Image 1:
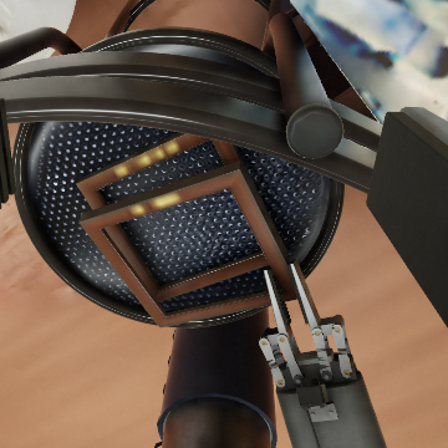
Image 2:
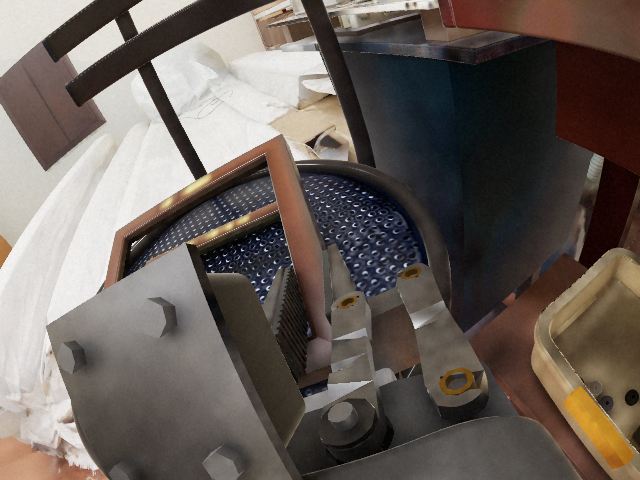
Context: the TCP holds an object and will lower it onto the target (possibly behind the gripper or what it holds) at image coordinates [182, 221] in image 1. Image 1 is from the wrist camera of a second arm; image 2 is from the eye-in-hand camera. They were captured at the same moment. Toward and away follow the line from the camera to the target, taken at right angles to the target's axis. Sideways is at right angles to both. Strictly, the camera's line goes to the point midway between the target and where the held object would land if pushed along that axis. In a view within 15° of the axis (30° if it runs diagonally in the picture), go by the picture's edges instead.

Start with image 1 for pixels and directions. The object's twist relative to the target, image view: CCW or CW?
CW
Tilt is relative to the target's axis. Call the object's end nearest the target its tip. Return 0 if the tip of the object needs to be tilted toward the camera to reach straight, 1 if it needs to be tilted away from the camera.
1
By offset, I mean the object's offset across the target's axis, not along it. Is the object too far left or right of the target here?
right
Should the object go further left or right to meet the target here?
left
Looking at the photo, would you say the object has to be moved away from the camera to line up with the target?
No
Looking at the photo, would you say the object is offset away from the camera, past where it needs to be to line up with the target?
Yes
